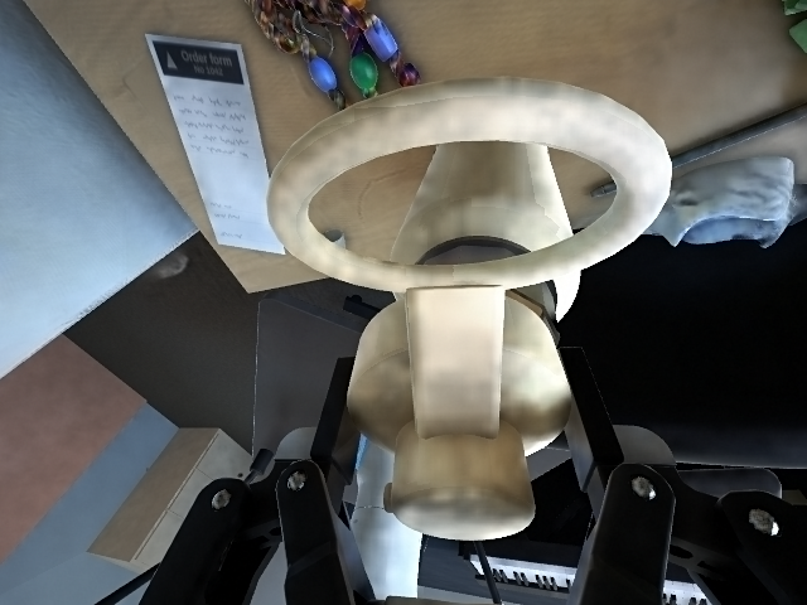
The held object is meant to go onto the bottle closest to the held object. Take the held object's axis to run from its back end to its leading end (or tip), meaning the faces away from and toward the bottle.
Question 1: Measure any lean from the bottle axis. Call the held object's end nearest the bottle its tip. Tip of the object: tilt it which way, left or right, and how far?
8° to the right
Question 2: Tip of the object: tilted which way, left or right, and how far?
8° to the left
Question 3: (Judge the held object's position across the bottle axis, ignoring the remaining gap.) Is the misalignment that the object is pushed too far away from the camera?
No
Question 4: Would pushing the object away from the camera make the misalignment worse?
No
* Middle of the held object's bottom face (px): (452, 360)
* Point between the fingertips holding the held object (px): (453, 354)
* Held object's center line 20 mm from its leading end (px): (454, 408)
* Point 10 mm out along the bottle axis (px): (471, 362)
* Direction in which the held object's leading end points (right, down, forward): [0.08, -0.64, 0.76]
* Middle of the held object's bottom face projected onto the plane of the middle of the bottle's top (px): (456, 334)
